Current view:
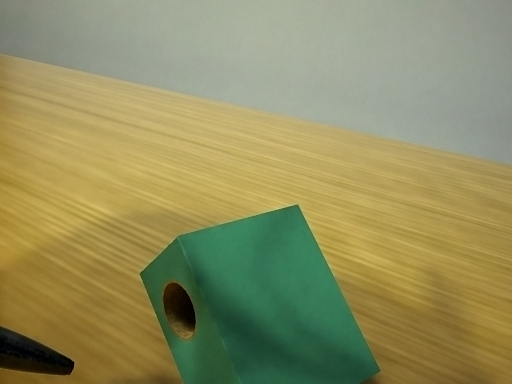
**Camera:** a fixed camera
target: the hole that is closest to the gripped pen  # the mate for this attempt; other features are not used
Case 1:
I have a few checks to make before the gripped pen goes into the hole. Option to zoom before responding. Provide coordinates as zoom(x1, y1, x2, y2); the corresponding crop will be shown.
zoom(0, 84, 300, 384)
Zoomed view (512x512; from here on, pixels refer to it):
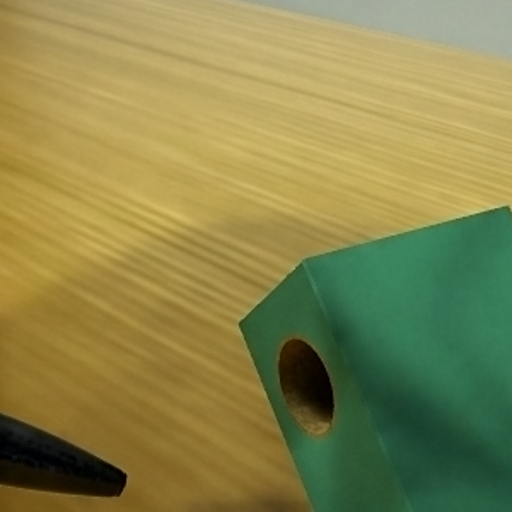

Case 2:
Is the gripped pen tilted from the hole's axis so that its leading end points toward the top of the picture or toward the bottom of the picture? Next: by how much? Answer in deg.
36 degrees down

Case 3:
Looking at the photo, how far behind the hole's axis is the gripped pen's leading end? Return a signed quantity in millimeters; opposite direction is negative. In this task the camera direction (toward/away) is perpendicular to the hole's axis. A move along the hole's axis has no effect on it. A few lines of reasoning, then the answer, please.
Leading end at (124, 486), hole at (305, 386)
Gap along the axis ≈ 33.0 mm
Pushed straight in, it lands at (316, 413)
Its miss has a component of 2.1 px toward the viewer
Scale that way ≈ 3.05 px/mm
Offset = 2.1 / 3.05 = 0.7 mm
So: -0.7

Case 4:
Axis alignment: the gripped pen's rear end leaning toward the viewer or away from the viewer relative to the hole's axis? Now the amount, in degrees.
2 degrees away

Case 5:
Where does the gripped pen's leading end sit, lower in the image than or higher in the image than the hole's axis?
Lower

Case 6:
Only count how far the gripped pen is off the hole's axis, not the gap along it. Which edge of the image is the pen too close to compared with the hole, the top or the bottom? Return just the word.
bottom
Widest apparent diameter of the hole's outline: 98 px
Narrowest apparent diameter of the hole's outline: 49 px
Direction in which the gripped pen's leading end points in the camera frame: [0.82, 0.40, 0.40]
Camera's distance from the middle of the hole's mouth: 17.1 cm
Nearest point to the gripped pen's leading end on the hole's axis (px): (113, 455)
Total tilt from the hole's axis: 36 degrees
